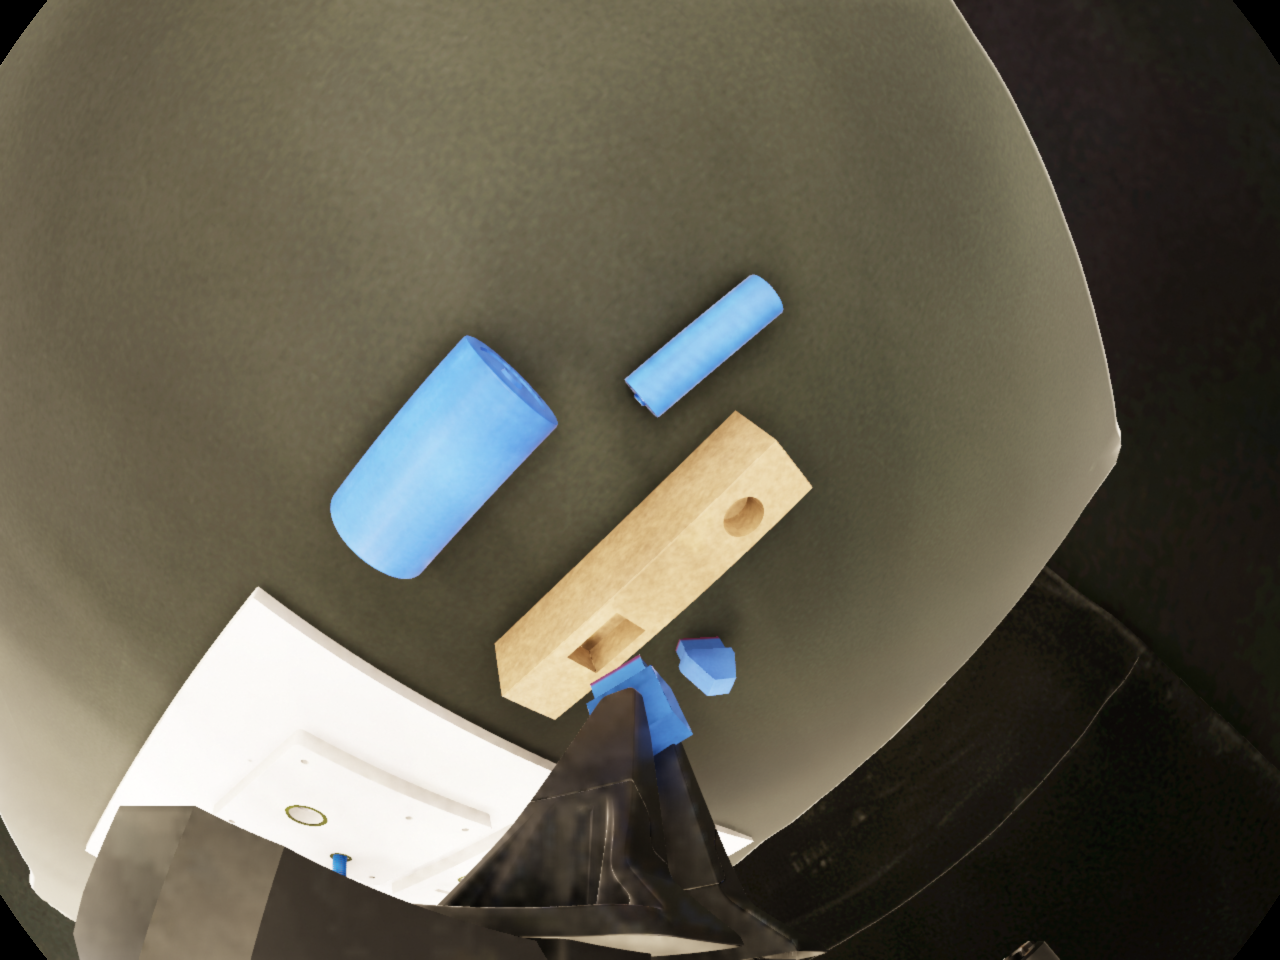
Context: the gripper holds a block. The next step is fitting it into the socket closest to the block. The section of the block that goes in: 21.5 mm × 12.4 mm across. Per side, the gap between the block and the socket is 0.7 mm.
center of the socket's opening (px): [606, 644]
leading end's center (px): [621, 677]
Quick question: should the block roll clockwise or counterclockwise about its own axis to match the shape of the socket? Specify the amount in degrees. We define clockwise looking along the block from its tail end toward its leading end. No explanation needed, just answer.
counterclockwise, 14.4°
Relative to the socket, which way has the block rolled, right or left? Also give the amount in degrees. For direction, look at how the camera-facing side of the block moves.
right, 14.4°
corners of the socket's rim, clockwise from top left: [566, 657], [617, 612], [645, 630], [596, 673]
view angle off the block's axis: 45.2°
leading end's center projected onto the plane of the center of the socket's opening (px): [606, 639]
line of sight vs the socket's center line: 46.1°
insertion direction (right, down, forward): [-0.30, -0.43, 0.85]
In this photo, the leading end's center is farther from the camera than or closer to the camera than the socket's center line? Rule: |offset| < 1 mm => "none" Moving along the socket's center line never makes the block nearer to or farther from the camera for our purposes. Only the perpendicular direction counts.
closer
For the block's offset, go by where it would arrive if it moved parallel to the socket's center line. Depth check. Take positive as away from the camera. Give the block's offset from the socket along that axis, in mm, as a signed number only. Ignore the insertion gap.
-2.0
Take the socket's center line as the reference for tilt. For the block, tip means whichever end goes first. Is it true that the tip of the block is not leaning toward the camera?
Yes
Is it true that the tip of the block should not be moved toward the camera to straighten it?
No
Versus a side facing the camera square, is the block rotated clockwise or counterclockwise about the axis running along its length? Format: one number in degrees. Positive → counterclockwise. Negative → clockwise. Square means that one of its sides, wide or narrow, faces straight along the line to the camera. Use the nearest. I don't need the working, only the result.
14.9
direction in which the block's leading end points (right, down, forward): [-0.28, -0.36, 0.89]
